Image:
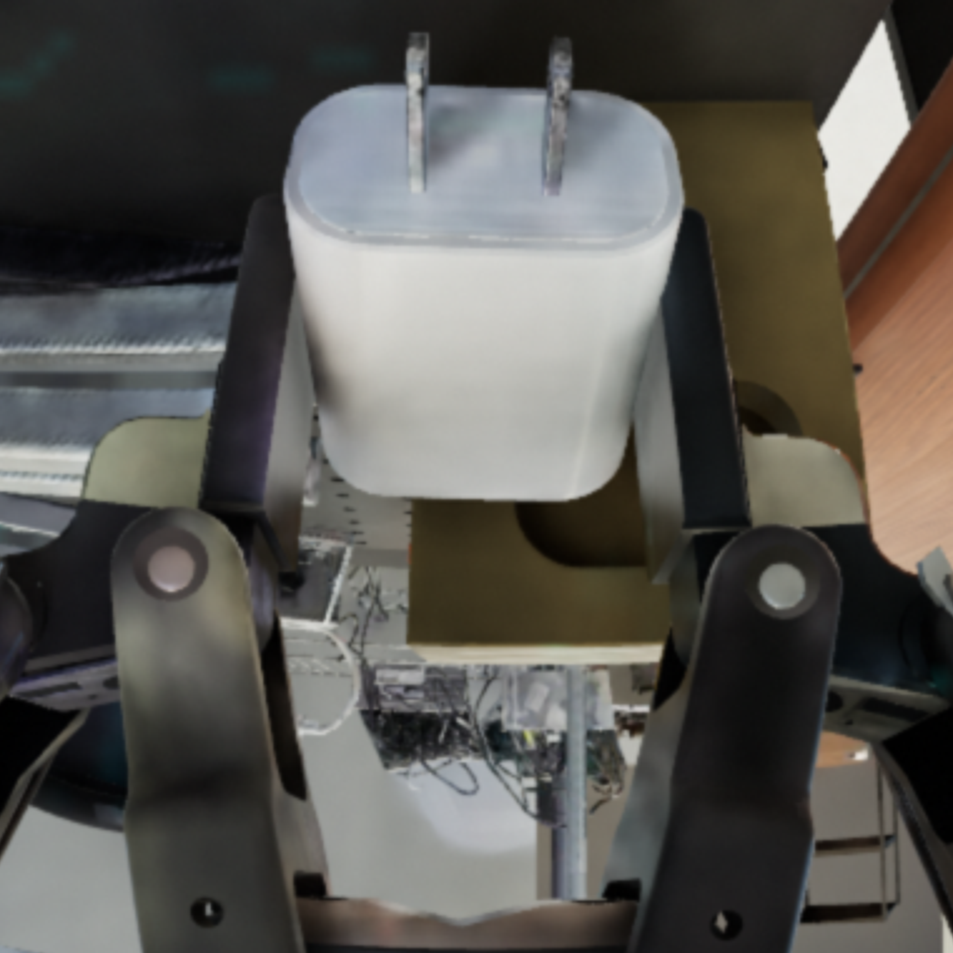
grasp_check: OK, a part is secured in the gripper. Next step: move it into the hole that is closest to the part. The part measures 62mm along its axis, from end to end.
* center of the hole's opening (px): (662, 472)
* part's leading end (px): (474, 423)
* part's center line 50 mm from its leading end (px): (485, 137)
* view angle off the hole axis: 16°
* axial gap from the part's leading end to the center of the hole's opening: 16.7 mm
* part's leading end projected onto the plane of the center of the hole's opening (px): (480, 456)
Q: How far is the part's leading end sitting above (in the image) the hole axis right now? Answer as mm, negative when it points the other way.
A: 3.1
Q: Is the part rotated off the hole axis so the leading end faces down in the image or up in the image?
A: down
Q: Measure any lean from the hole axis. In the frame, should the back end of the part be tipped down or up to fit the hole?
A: down
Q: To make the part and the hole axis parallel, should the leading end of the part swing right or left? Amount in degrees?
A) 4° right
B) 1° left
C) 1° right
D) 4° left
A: A
